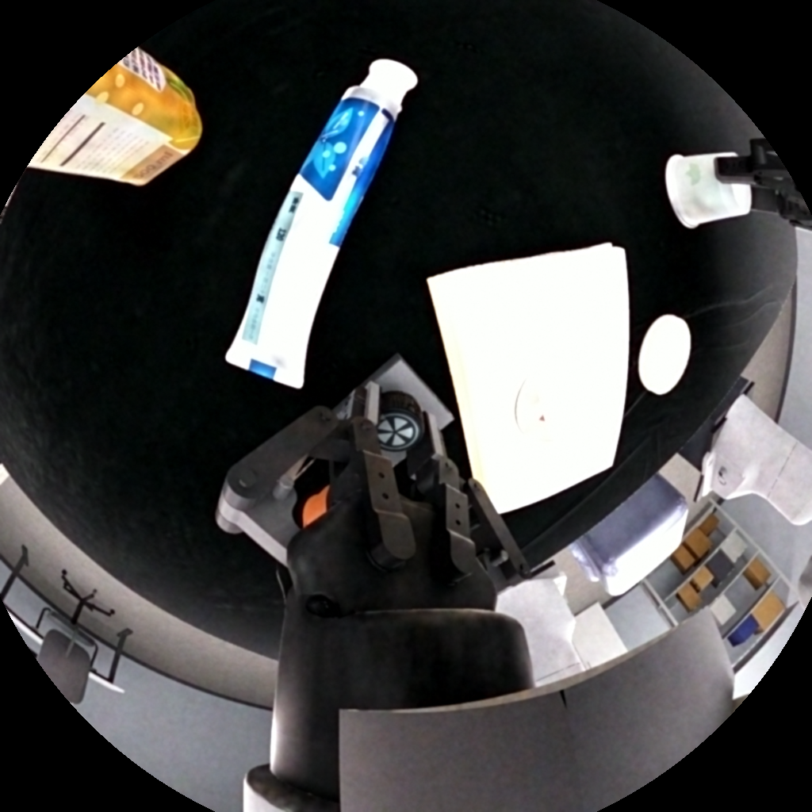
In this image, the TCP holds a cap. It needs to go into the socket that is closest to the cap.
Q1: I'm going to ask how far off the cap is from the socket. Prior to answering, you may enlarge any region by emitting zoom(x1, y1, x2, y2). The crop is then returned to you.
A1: zoom(330, 310, 470, 450)
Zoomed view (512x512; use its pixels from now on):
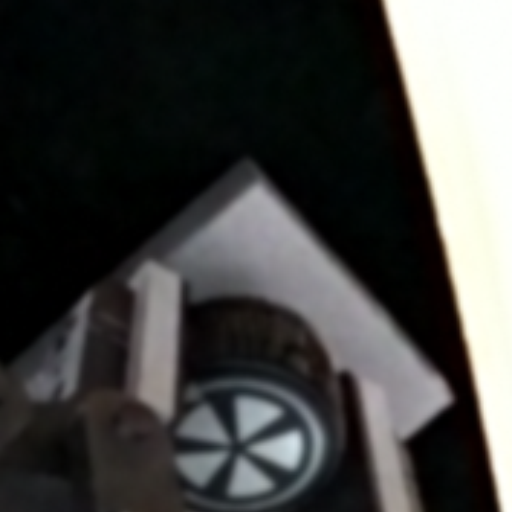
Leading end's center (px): (236, 381)
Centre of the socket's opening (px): (231, 392)
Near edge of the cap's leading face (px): (211, 298)
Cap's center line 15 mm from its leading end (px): (237, 442)
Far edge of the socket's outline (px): (254, 478)
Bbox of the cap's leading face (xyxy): [136, 296, 336, 458]
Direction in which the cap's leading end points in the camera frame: [-0.04, -0.57, 0.82]
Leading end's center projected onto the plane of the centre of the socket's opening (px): (224, 340)

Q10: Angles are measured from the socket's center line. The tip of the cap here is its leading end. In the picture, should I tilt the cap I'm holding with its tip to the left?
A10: Yes

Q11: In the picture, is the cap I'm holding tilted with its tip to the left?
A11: No

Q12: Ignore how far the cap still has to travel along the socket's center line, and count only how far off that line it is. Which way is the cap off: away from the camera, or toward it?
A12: toward

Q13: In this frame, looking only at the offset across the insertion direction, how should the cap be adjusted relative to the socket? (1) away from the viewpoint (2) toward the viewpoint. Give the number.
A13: 1

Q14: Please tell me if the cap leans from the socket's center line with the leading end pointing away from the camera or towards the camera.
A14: Towards

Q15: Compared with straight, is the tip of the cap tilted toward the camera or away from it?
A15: The tip is tilted 7° toward the camera.
